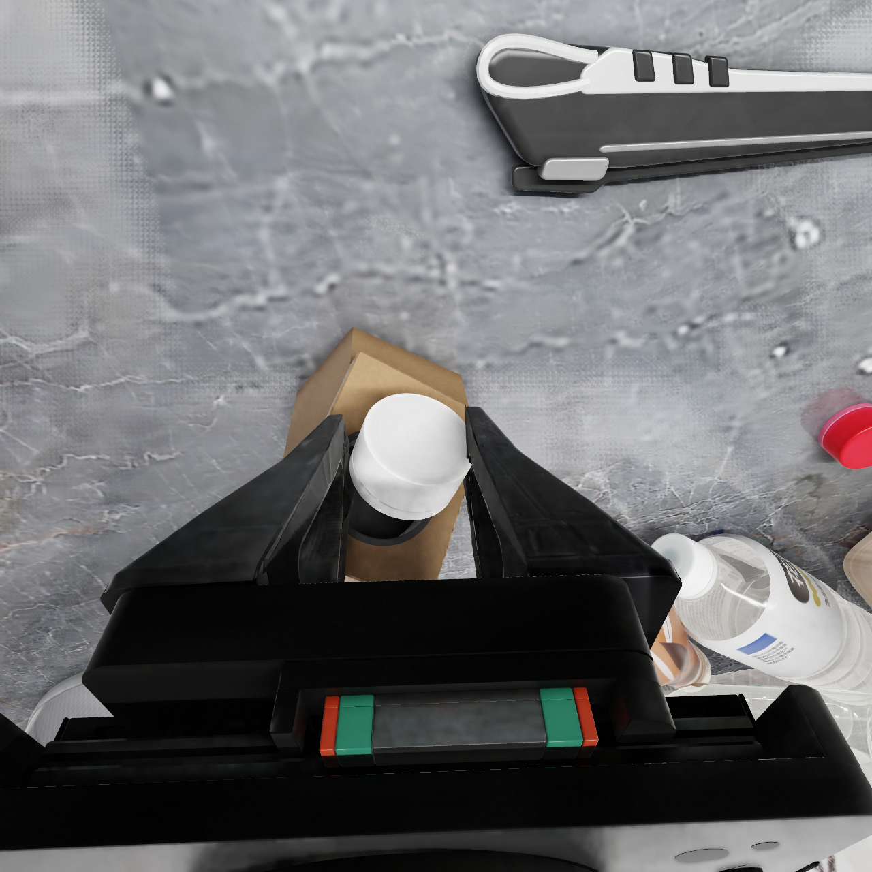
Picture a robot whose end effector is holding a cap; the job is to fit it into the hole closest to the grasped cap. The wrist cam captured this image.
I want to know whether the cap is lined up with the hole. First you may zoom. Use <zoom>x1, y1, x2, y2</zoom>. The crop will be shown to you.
<zoom>280, 370, 500, 590</zoom>
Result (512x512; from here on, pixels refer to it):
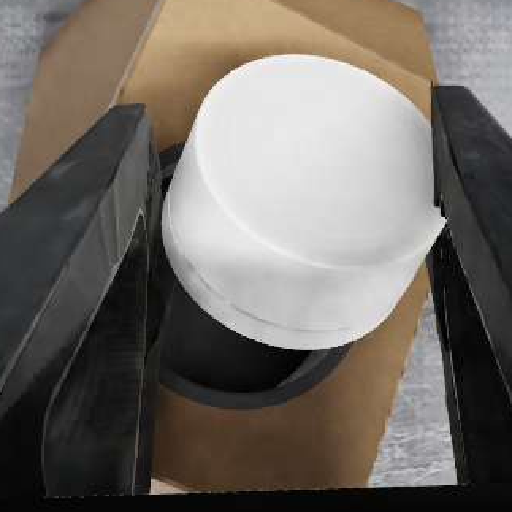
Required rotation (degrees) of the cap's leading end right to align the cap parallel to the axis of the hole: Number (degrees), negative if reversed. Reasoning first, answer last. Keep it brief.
Leading end at (287, 238)
10 mm back along its center line: (310, 190)
If it were straight, that would be at (315, 218)
The difference has a component of 3.1 px left
At about 8.18 px/mm, that's 3.1 / 8.18 = 0.4 mm
Its rear end leans asin(0.4 / 10) = 2° that way, so its leading end points right
=> -2
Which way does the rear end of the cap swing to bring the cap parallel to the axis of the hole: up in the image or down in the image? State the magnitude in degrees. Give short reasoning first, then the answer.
Leading end at (287, 238)
10 mm back along its center line: (310, 190)
If it were straight, that would be at (315, 218)
The difference has a component of 29.0 px up in the image
At about 8.34 px/mm, that's 29.0 / 8.34 = 3.5 mm
Its rear end leans asin(3.5 / 10) = 20° that way, so its leading end points down in the image
=> 20° down
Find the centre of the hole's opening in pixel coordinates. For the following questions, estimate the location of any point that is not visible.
(239, 267)
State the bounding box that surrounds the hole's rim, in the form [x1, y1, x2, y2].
[116, 149, 354, 392]
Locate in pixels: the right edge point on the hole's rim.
(354, 277)
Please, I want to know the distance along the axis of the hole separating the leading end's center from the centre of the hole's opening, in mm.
19.4
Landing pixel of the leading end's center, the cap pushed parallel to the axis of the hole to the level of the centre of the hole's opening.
(240, 270)
